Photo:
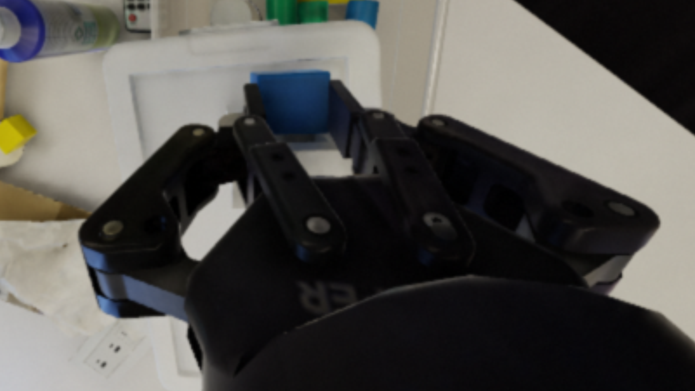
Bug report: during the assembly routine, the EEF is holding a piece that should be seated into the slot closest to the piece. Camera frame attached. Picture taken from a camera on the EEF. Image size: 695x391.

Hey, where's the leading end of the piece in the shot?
(288, 130)
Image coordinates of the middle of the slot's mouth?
(286, 137)
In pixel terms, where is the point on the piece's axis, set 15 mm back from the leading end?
(288, 101)
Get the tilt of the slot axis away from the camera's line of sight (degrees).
73
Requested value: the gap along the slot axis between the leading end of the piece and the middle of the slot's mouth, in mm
2.7
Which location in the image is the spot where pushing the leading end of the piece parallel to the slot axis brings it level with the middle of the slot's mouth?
(288, 136)
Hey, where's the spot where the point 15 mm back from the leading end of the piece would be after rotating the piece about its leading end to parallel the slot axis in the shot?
(289, 101)
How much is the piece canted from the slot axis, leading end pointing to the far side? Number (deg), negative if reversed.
-1
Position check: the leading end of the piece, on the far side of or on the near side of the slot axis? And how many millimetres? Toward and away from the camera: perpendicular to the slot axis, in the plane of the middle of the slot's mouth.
Unclear from this view: somewhere between 5.0 mm to the near side and 8.0 mm to the far side. I'd look again from closer, or from another side.
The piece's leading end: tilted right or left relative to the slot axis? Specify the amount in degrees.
1° right
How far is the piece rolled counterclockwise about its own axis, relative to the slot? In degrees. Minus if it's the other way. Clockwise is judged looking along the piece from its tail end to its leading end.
0
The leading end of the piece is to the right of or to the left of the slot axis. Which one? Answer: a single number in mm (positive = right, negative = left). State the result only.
0.5
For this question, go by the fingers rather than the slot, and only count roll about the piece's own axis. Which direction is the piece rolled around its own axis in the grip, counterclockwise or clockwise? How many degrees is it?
1° counterclockwise
